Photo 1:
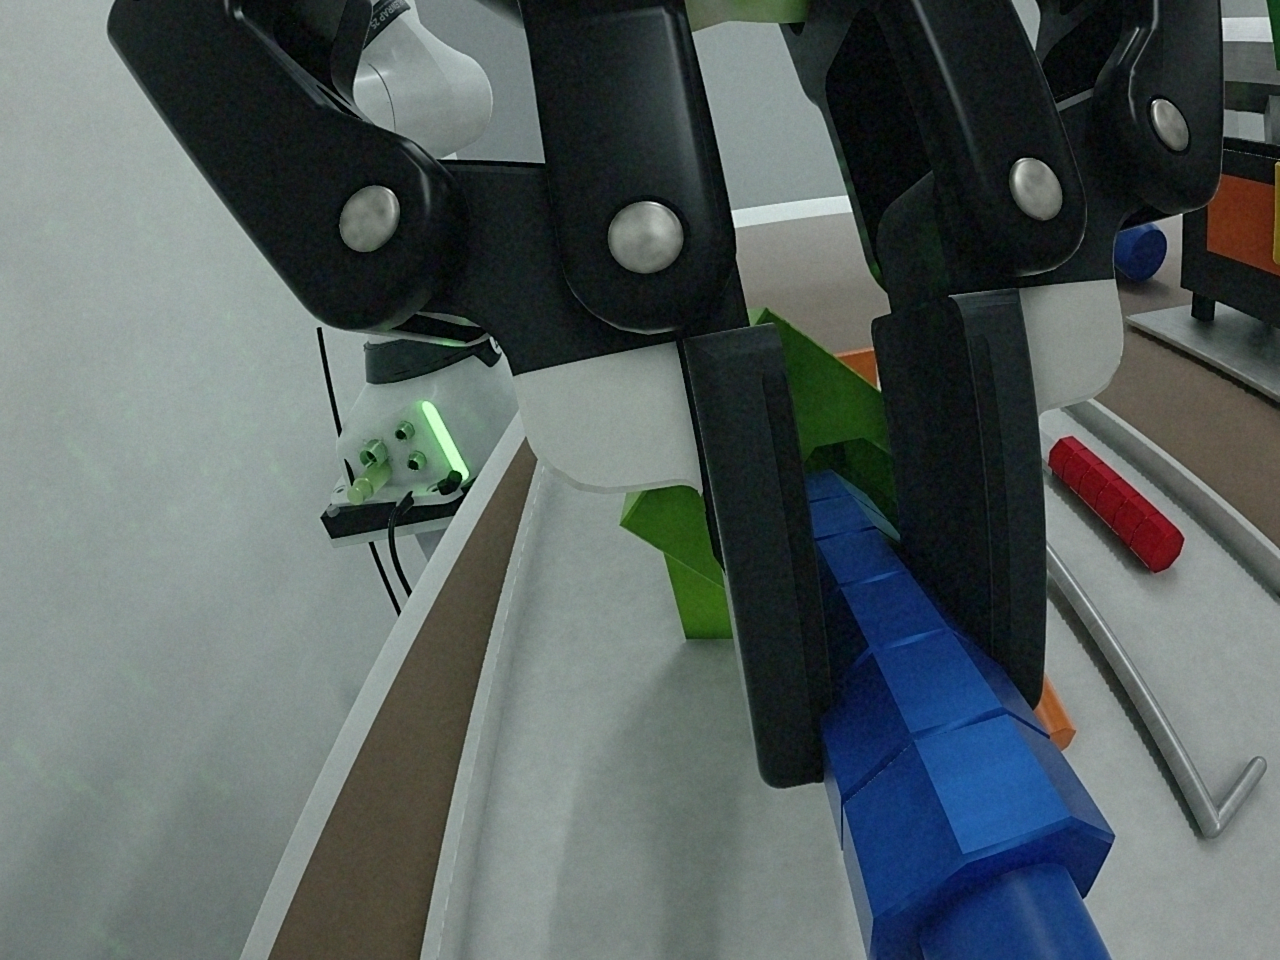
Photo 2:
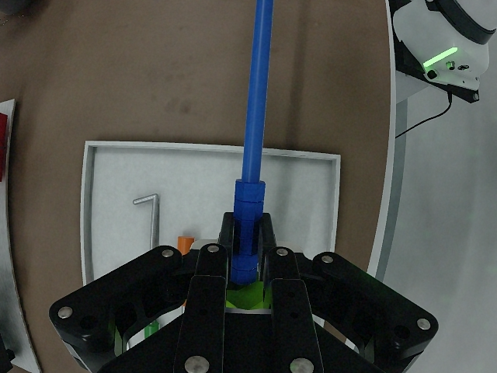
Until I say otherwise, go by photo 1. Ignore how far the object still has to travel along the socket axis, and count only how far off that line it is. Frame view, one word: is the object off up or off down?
down

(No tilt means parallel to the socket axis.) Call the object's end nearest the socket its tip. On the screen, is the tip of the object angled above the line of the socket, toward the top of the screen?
Yes

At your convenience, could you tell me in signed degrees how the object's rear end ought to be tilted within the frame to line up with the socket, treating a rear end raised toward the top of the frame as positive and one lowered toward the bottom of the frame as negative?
+4°

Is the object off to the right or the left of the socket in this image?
The left
